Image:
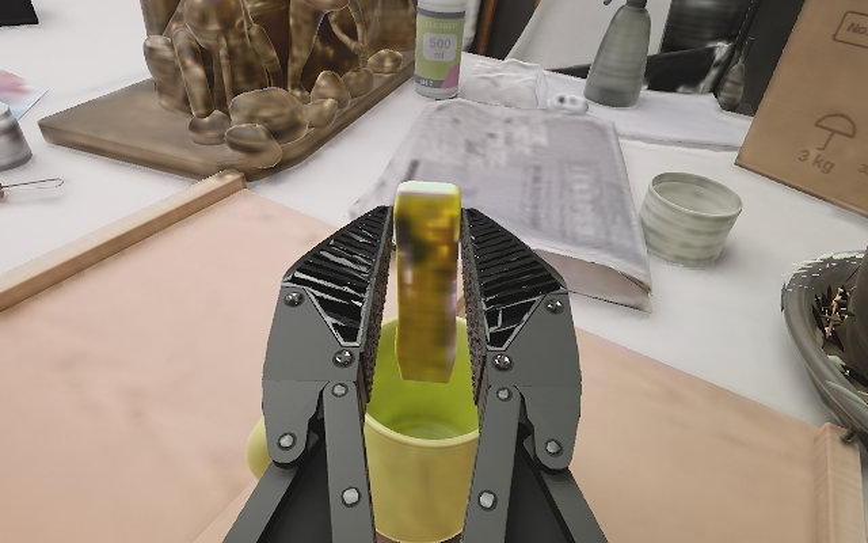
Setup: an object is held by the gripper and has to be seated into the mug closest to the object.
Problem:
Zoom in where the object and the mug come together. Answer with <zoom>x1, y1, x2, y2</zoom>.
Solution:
<zoom>180, 100, 600, 520</zoom>
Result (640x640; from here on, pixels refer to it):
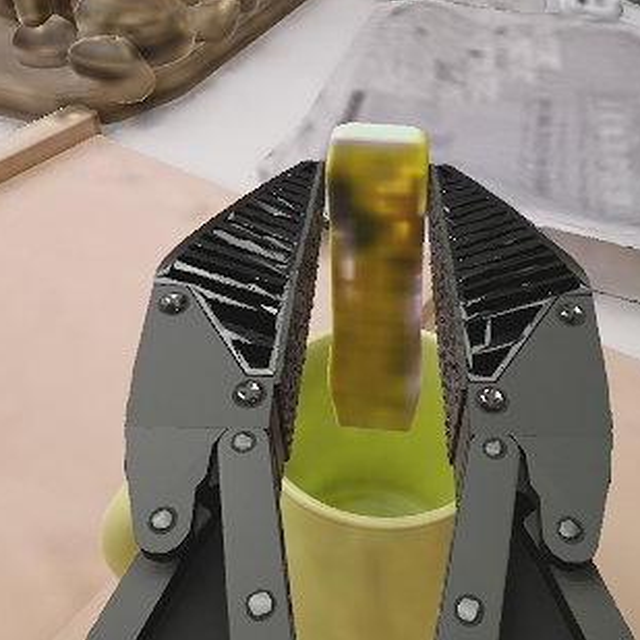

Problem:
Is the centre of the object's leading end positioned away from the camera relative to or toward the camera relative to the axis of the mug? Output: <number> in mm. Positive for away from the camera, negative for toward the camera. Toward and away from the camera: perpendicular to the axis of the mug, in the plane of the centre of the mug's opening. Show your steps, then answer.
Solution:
Lower end at [375, 420], mug at [382, 410]
Gap along the axis ≈ 2.4 mm
Pushed straight in, it lands at [374, 426]
Its miss has a component of 16.7 px toward the camera
Scale that way ≈ 2.62 px/mm
Offset = 16.7 / 2.62 = 6.4 mm
=> -6.4

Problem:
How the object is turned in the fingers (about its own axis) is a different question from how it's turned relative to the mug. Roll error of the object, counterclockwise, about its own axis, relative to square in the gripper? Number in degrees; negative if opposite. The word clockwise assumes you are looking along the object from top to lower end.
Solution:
-6

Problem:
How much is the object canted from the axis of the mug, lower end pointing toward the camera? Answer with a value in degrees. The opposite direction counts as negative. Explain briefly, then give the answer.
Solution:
If it were straight, the object would be seen about 40° from end-on
It's seen about 44° from end-on
Its top leans 44 - 40 = 4° away from the camera, so its lower end points toward the camera
=> 4

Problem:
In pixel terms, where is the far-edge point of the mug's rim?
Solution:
[389, 327]

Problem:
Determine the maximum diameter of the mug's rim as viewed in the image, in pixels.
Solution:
243

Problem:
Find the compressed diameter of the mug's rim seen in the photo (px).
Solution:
189

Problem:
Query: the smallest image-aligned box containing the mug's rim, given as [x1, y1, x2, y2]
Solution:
[260, 327, 503, 516]

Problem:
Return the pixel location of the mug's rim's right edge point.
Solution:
[503, 421]

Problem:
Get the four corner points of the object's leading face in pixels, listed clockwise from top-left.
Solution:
[339, 407], [414, 413], [411, 435], [335, 428]

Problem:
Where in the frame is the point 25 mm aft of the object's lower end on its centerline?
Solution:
[375, 356]

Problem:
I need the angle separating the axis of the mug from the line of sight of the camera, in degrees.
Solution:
41

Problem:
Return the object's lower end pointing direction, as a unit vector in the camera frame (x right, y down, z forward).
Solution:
[-0.01, 0.82, 0.57]

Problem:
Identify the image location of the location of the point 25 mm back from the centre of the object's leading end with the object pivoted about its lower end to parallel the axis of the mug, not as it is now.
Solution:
[380, 361]

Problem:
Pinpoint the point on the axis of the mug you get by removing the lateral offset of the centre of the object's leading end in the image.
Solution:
[383, 404]
